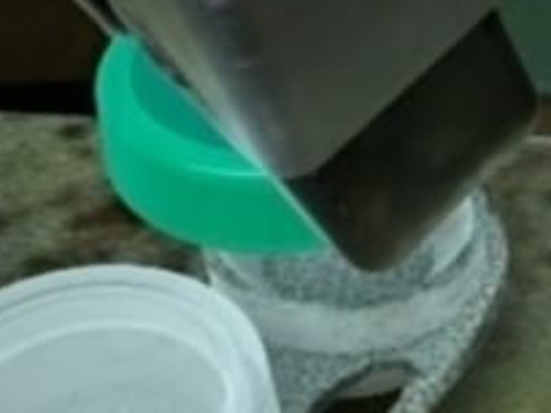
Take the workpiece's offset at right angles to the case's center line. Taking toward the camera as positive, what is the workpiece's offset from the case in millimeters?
2.0 mm

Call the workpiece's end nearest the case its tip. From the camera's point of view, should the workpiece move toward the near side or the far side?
Toward the far side.

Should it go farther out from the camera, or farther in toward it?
Farther out from the camera, 2.0 mm.

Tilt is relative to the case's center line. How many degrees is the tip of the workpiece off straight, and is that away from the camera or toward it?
3°, away from the camera

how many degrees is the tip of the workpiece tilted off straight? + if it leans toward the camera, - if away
-3°

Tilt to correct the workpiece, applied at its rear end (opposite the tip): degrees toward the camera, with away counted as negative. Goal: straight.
-3°

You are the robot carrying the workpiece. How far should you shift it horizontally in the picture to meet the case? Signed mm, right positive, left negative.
+4.9 mm

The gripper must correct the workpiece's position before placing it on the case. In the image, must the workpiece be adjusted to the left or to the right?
To the right

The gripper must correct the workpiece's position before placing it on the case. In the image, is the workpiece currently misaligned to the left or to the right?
To the left
